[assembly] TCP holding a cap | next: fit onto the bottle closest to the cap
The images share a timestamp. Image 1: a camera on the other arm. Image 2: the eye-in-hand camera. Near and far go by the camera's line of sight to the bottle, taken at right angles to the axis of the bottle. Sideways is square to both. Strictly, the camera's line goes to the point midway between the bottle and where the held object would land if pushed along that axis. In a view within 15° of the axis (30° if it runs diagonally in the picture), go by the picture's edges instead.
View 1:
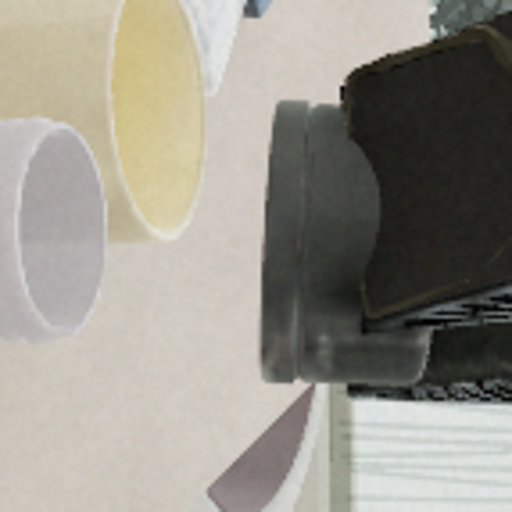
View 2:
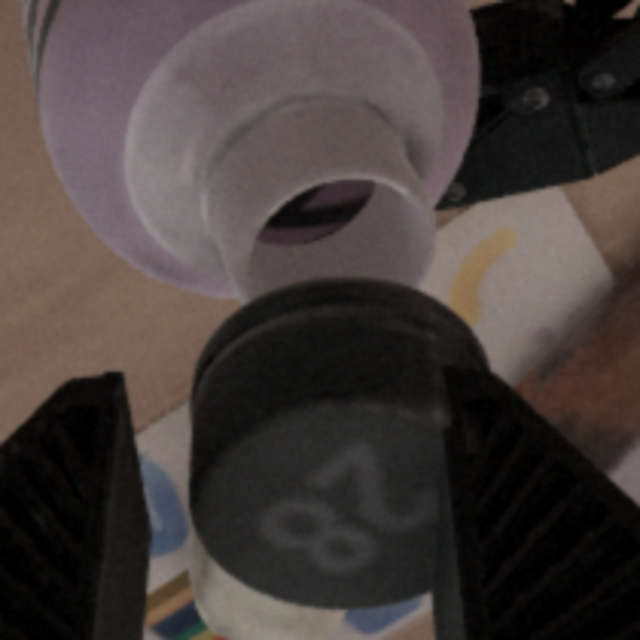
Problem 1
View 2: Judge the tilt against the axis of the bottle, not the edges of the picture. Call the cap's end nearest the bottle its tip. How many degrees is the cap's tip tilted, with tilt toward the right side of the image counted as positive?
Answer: 13.1°
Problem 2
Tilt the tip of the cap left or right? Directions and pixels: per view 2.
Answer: Left
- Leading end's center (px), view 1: (270, 241)
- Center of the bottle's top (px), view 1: (64, 230)
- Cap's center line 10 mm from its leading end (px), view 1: (362, 245)
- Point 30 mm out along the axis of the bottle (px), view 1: (329, 226)
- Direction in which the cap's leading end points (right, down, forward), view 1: [-0.97, -0.04, 0.24]
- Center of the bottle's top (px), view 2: (338, 259)
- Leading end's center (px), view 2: (340, 392)
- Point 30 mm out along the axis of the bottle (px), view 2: (418, 429)
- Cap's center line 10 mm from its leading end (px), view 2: (344, 462)
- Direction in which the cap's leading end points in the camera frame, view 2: [0.02, -0.65, 0.76]
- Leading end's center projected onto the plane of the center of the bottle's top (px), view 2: (290, 271)
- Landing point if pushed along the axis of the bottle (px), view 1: (85, 242)
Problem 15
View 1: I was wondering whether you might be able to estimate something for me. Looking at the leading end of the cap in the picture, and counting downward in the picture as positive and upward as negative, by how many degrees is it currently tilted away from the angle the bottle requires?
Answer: -3.8°
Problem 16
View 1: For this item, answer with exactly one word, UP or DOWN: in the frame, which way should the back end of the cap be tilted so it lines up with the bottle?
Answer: UP
